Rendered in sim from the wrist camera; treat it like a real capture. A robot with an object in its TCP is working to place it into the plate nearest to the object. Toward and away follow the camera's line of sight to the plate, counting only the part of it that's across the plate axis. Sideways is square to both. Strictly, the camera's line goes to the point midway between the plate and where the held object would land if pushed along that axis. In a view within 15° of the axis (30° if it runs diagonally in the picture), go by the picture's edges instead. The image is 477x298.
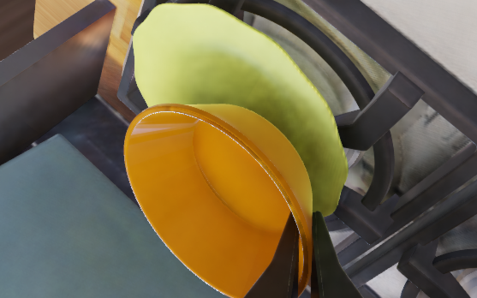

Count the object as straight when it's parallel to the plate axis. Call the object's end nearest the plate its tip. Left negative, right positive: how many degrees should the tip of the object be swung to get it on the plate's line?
-3°

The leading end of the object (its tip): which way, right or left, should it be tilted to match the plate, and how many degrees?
Left, 3°

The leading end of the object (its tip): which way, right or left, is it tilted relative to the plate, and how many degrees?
Right, 3°

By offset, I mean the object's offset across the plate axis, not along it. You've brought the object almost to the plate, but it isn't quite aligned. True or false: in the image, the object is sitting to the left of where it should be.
False

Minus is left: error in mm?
18 mm

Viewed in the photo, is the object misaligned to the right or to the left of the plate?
Right

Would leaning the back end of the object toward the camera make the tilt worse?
Yes

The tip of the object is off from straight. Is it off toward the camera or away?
away
